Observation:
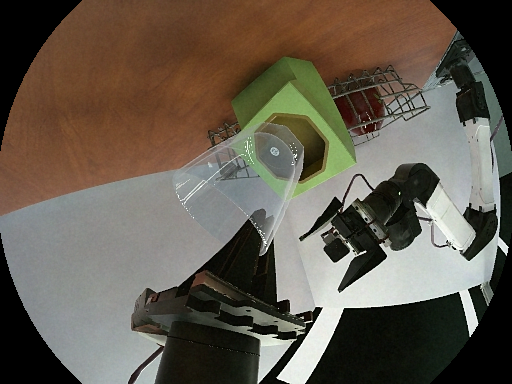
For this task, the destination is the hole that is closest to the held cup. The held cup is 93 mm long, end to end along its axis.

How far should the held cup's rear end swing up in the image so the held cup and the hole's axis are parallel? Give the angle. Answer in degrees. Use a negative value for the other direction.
7
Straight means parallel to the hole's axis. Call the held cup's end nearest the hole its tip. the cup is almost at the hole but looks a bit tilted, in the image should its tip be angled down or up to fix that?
its tip should be angled down.
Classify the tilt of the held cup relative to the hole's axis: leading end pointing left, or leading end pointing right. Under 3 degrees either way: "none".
right
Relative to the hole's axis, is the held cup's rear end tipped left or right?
left
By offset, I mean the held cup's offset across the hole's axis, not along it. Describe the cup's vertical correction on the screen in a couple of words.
Move it down
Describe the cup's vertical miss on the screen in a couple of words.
Too far up
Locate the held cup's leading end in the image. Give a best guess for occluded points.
[275, 150]
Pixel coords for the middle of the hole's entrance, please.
[289, 150]
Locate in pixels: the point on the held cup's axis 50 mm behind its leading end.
[247, 181]
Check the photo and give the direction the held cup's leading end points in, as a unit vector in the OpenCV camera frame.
[0.52, -0.65, 0.56]
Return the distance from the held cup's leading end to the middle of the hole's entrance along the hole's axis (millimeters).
11.7 mm
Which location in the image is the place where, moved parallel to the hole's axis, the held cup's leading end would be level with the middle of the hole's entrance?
[279, 145]
